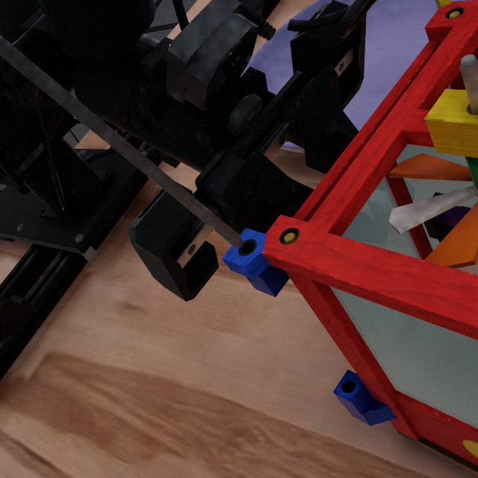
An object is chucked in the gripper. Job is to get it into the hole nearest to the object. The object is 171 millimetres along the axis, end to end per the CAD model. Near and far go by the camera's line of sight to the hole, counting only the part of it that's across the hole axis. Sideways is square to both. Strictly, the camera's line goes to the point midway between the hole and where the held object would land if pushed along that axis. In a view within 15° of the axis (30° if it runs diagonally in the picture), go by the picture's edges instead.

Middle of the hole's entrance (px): (247,247)
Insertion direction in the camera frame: [0.46, 0.62, 0.63]
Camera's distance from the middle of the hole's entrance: 22.7 cm
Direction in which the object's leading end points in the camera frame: [0.66, 0.55, 0.51]

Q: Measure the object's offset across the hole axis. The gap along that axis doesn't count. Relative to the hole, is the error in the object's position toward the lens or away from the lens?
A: Toward the lens

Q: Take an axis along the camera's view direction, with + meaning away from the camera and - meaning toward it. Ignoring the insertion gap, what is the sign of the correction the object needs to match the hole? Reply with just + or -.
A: +
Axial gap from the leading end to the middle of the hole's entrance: 4.8 mm

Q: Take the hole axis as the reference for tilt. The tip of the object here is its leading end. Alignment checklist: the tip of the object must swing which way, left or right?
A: left

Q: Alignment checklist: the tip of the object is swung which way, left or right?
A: right
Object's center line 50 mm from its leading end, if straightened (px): (169,147)

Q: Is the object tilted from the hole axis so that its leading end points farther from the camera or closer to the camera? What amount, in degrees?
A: Closer, 8°

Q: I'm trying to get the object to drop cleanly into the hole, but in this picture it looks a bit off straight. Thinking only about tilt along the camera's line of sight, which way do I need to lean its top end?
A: Toward the camera
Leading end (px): (242,245)
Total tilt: 14°
